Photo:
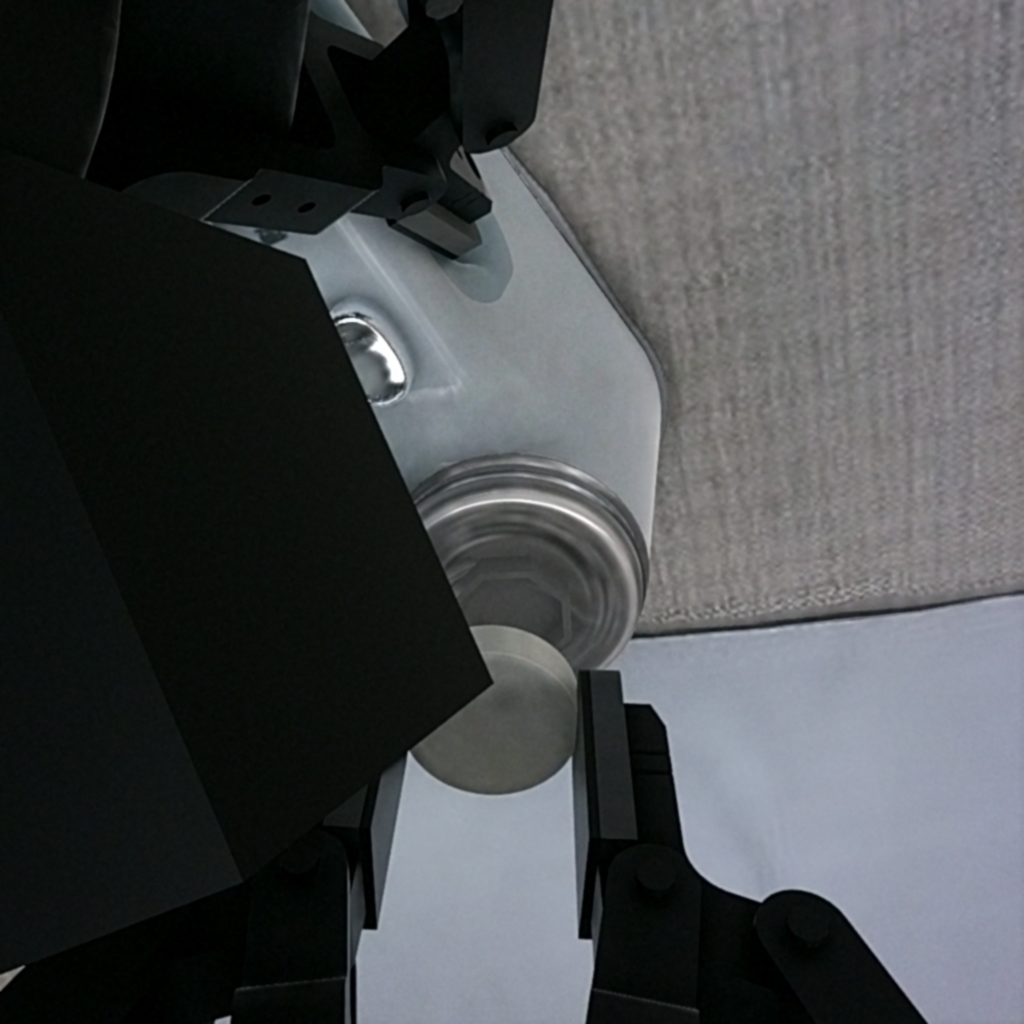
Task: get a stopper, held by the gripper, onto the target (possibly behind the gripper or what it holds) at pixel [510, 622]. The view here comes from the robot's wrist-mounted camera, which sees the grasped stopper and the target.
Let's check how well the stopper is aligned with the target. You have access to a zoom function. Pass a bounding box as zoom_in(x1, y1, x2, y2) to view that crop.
zoom_in(350, 530, 630, 810)
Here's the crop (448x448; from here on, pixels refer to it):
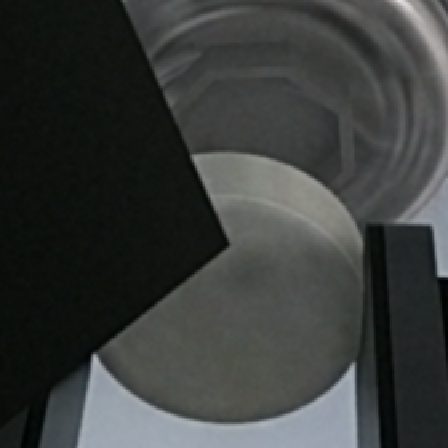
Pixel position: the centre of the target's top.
[257, 148]
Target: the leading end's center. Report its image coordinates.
[228, 268]
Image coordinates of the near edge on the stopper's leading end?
[234, 152]
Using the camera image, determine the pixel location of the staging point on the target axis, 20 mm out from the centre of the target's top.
[251, 254]
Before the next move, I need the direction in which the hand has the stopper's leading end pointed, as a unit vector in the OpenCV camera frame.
[0.03, -0.45, 0.89]
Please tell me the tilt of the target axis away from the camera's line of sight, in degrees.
36°
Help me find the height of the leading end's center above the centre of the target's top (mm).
22.5 mm
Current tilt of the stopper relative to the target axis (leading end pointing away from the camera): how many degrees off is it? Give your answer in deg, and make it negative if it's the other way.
3
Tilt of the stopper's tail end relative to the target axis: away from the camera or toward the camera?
Toward
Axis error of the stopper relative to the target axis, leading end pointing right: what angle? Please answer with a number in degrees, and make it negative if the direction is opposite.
0
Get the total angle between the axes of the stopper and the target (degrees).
3°
